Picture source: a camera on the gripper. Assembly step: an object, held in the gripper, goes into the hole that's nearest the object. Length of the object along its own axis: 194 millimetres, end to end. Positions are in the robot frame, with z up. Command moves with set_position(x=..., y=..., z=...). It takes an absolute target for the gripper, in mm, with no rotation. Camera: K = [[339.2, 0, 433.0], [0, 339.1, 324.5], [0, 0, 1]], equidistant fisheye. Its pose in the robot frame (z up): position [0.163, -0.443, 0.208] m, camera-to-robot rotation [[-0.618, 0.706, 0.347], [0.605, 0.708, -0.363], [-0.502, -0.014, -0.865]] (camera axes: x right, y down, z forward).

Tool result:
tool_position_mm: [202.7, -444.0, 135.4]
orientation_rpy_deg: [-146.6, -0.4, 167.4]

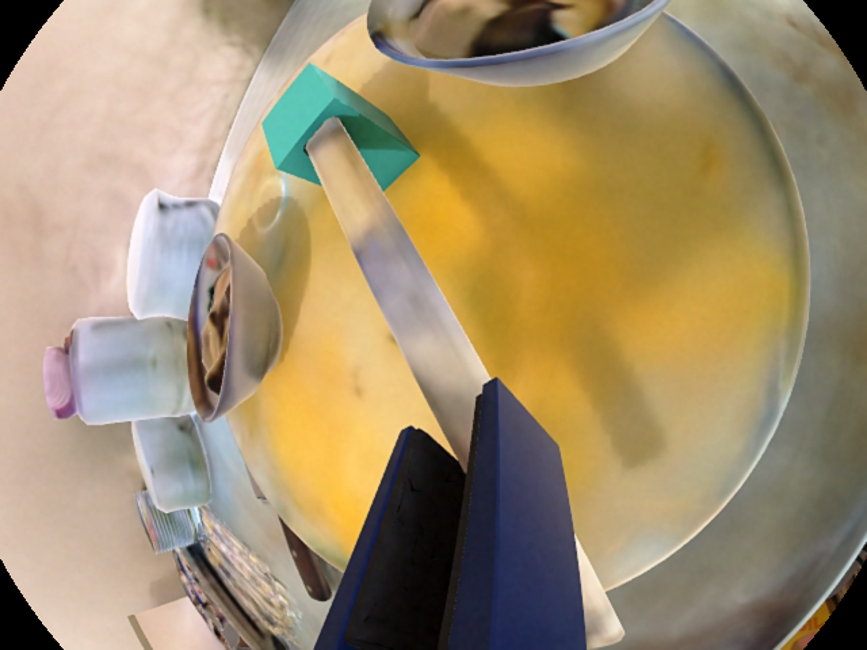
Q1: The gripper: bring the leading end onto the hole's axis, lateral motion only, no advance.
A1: set_position(x=204.2, y=-444.3, z=133.2)
